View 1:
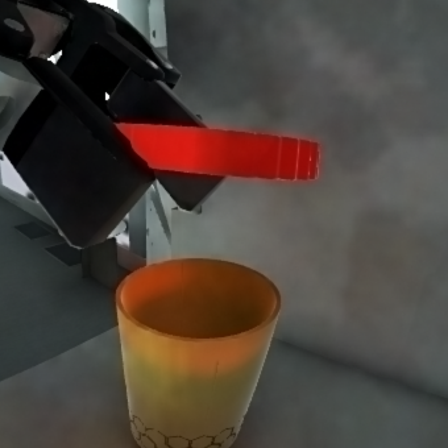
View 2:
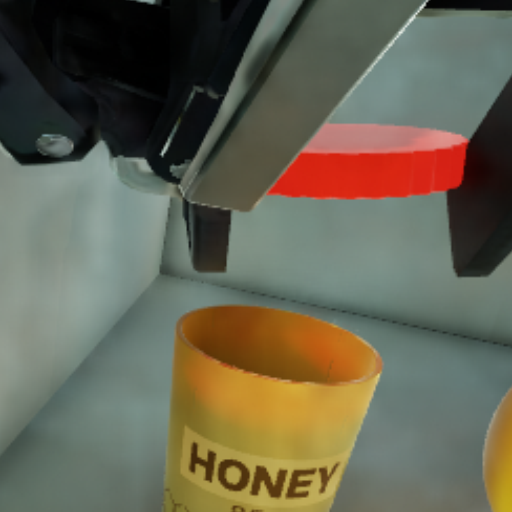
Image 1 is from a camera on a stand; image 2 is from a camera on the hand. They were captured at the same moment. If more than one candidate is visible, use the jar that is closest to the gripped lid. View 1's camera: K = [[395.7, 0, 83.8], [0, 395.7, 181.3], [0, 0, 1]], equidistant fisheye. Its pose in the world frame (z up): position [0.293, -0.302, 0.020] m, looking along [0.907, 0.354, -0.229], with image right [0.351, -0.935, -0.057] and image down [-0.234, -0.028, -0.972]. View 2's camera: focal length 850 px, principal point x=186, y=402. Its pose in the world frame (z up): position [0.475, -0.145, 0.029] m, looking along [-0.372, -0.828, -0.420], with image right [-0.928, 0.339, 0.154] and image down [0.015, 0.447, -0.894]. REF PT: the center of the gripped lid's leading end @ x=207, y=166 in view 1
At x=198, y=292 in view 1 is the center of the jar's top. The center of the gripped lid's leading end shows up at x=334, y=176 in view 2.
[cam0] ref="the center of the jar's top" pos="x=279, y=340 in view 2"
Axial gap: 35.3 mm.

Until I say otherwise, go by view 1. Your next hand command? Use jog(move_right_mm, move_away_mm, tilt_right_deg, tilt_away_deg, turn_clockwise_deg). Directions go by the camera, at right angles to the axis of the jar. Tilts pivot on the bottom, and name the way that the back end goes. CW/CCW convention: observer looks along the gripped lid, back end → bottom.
jog(-1.0, 5.3, -5, -8, 0)
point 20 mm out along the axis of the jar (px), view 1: x=202, y=222
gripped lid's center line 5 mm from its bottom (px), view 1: x=209, y=144
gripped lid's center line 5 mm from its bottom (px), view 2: x=336, y=150
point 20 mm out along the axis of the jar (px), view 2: x=298, y=250
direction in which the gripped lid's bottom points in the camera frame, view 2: [0.01, 0.91, 0.41]
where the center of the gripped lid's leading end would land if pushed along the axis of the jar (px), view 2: x=297, y=338
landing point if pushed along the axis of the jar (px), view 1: x=201, y=302

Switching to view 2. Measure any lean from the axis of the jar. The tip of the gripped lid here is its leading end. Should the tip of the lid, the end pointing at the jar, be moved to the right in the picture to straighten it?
No
